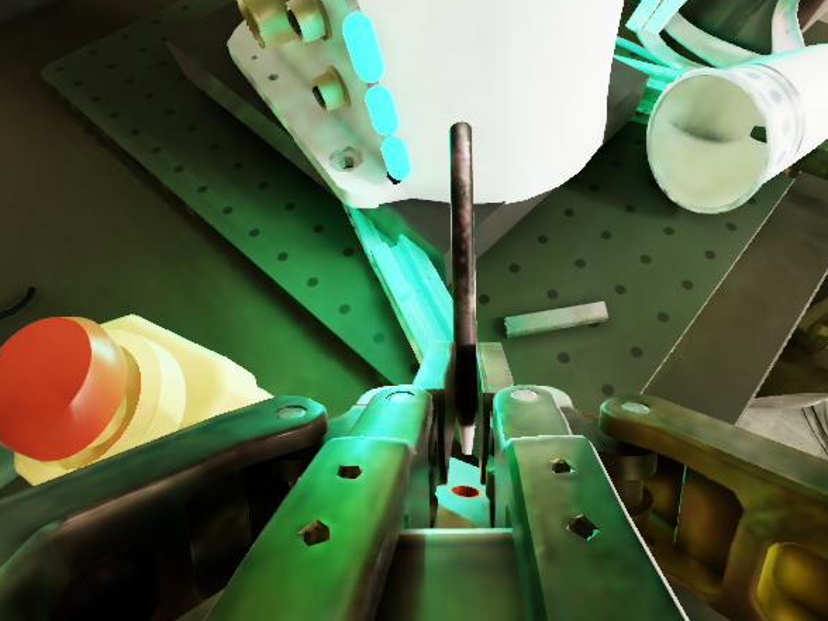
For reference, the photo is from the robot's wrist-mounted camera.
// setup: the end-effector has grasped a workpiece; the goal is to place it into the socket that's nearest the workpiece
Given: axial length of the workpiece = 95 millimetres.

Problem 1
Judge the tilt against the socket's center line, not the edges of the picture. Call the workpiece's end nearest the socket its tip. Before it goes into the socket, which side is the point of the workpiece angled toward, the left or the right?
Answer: It's angled toward the right.
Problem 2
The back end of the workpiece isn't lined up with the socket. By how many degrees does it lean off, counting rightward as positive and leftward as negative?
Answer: -3°
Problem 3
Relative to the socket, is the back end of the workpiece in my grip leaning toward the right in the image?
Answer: No
